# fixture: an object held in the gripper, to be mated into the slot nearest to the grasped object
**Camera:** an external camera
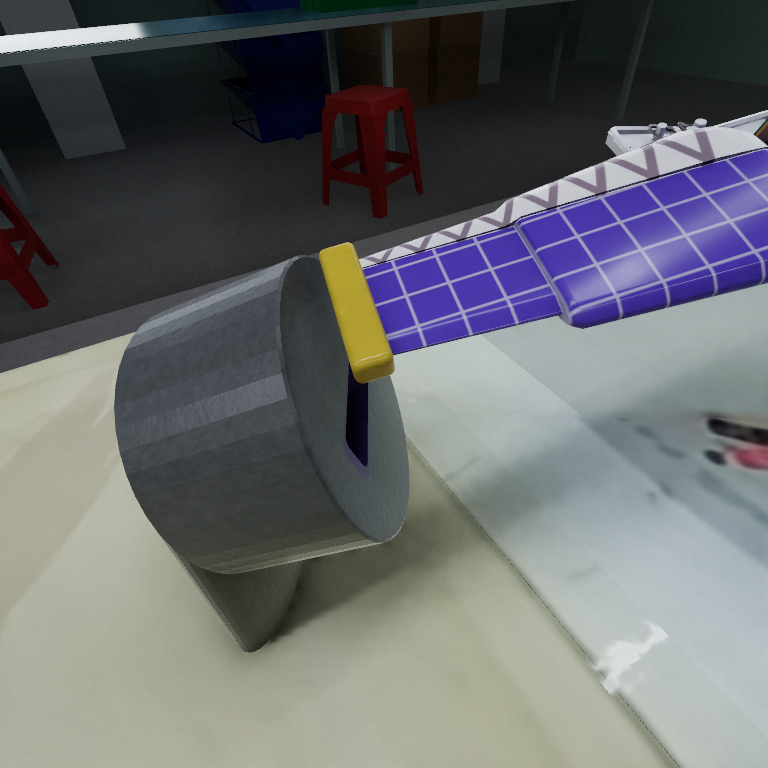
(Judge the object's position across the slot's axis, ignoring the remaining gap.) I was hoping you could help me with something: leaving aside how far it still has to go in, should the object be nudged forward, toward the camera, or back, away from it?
back
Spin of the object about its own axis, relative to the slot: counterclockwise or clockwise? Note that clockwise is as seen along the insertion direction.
Counterclockwise
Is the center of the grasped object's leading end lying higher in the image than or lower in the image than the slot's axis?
Higher
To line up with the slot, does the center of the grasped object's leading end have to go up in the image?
No
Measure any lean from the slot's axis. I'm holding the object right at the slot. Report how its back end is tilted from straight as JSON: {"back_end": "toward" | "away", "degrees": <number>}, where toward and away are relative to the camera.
{"back_end": "away", "degrees": 17}
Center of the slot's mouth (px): (358, 393)
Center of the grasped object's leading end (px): (335, 314)
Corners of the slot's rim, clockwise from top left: (350, 328), (368, 356), (367, 470), (345, 443)
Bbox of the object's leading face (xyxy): [316, 248, 357, 388]
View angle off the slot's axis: 71°
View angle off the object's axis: 89°
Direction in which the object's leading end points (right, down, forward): [-0.95, 0.30, -0.03]
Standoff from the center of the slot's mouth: 7.4 mm
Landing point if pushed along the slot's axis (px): (309, 323)
